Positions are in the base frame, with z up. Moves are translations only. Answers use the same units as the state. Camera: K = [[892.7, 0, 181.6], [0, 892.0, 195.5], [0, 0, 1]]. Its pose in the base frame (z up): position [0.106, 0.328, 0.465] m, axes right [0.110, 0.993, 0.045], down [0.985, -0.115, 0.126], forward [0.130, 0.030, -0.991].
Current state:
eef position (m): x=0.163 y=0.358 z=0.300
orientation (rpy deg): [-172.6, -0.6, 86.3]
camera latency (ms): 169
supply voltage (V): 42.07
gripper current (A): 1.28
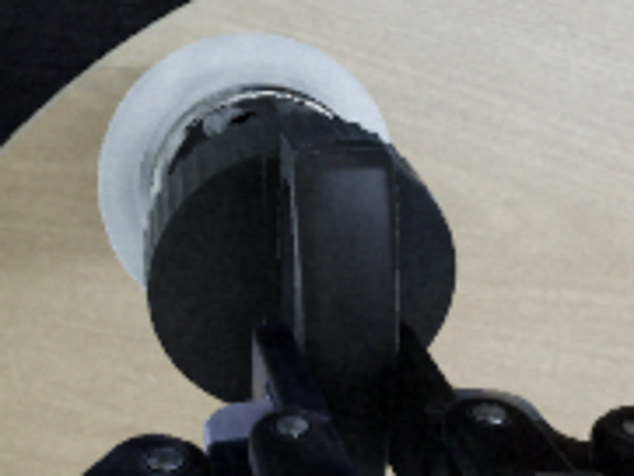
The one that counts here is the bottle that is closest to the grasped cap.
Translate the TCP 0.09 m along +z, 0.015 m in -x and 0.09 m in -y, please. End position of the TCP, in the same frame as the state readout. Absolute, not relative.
x=0.148 y=0.268 z=0.390
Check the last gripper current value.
1.28 A
